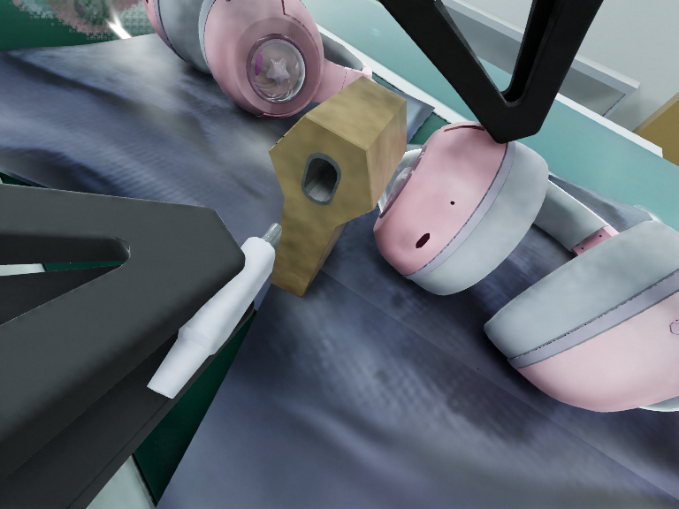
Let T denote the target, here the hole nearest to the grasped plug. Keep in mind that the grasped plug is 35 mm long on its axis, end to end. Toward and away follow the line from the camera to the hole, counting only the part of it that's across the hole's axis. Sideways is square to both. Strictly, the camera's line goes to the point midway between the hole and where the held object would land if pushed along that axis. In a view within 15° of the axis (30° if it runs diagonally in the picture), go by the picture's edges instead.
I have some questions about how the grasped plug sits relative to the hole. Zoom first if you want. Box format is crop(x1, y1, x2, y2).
crop(100, 0, 520, 420)
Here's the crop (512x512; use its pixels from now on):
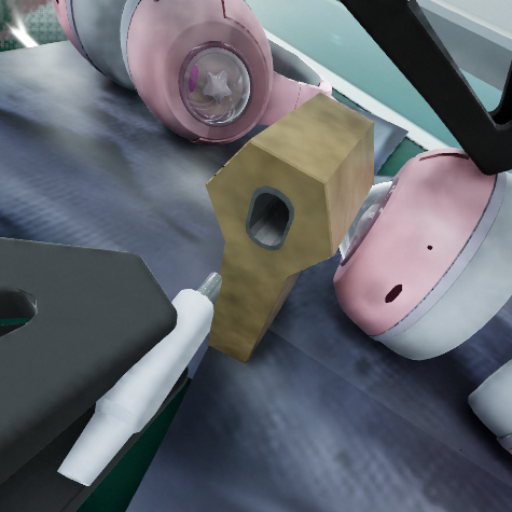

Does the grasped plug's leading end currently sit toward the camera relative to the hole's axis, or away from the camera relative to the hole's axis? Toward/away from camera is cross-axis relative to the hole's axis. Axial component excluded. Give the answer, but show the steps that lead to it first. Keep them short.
Leading end at (214, 287), hole at (268, 220)
Gap along the axis ≈ 28.3 mm
Pushed straight in, it lands at (277, 215)
Its miss has a component of 9.8 px toward the camera
Scale that way ≈ 3.17 px/mm
Offset = 9.8 / 3.17 = 3.1 mm
=> Toward

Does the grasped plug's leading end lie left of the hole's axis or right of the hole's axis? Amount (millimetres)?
0.8 mm right

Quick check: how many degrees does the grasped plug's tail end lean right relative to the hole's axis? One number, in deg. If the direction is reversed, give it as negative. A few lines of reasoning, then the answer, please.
Leading end at (214, 287)
30 mm back along its center line: (100, 441)
If it were straight, that would be at (84, 434)
The difference has a component of 16.9 px right
At about 8.21 px/mm, that's 16.9 / 8.21 = 2.1 mm
Its tail end leans asin(2.1 / 30) = 4° that way, so its leading end points left
=> +4
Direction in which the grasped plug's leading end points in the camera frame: [0.31, -0.69, 0.66]
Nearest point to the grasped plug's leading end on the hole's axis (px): (204, 291)
